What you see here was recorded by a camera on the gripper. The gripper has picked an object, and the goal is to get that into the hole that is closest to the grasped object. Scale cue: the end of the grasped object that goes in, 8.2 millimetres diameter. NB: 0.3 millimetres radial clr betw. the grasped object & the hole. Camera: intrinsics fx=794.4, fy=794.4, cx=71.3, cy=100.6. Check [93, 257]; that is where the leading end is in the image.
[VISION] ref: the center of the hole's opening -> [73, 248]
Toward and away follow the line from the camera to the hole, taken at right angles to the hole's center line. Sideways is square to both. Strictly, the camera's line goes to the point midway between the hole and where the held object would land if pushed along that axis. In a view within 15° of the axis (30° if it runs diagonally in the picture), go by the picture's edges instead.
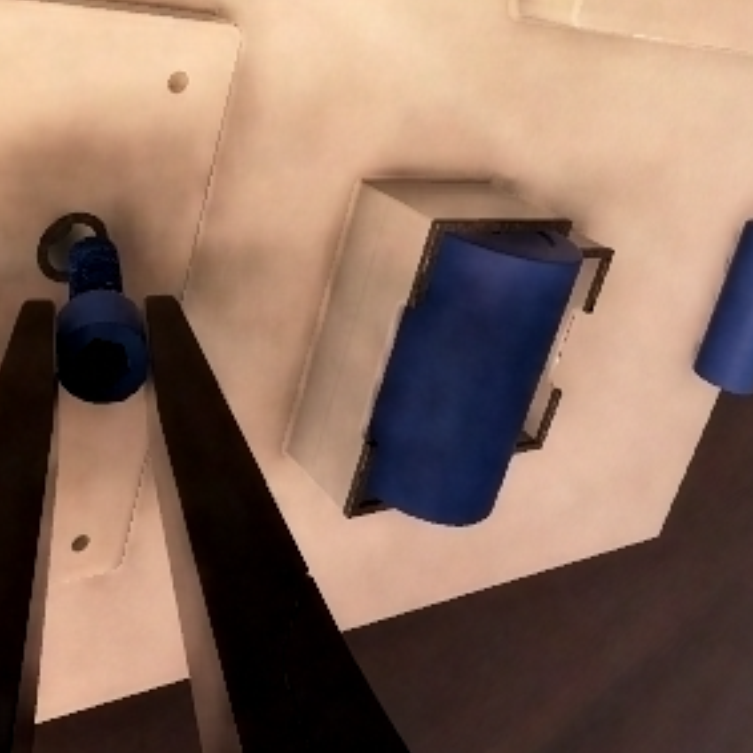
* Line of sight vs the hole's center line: 36.5°
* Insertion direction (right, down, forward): [-0.39, -0.29, 0.87]
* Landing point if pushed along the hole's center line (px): [88, 252]
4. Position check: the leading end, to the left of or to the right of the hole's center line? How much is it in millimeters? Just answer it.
Right, 1.4 mm
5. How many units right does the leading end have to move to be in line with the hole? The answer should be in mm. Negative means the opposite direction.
-1.4
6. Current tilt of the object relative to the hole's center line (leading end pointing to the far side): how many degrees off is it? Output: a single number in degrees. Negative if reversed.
13.6
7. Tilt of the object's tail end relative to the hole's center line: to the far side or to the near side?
Near side
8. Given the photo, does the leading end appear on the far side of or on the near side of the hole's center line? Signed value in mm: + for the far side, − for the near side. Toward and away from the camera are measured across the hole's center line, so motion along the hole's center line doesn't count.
2.6
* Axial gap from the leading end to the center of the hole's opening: 2.1 mm
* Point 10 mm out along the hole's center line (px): [99, 278]
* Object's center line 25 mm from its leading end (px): [102, 352]
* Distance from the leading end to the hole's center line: 3.0 mm
